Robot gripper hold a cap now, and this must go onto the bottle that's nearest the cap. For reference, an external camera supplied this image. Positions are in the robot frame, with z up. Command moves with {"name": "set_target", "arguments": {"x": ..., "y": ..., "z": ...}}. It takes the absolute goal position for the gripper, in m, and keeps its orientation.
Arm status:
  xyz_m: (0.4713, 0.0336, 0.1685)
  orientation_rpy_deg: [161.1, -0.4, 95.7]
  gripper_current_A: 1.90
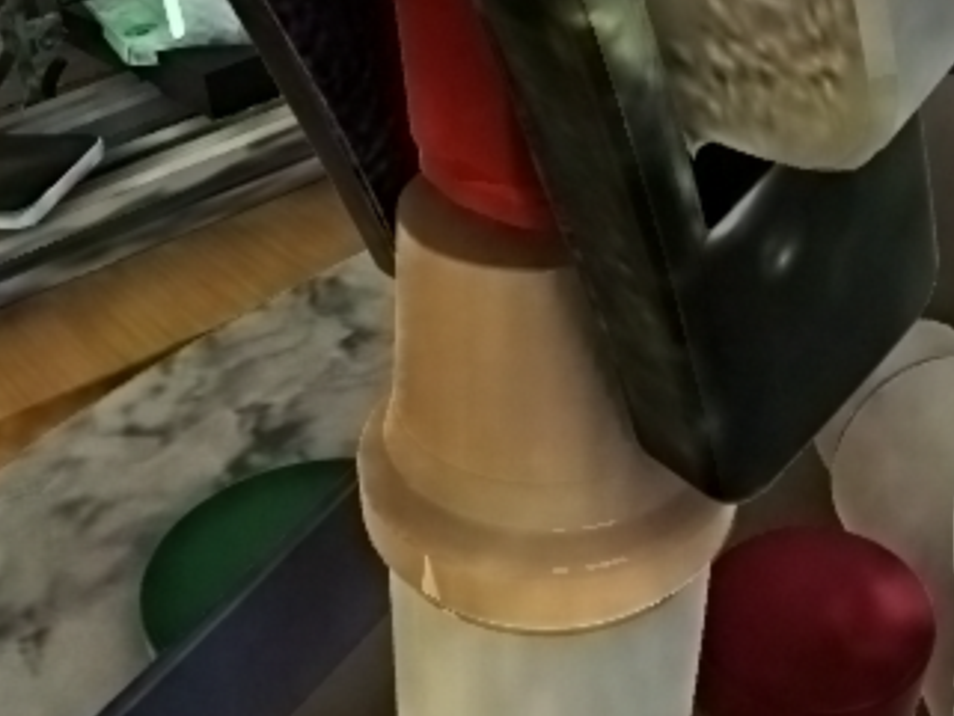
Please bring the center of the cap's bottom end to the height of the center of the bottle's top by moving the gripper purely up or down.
{"name": "set_target", "arguments": {"x": 0.4713, "y": 0.0336, "z": 0.1666}}
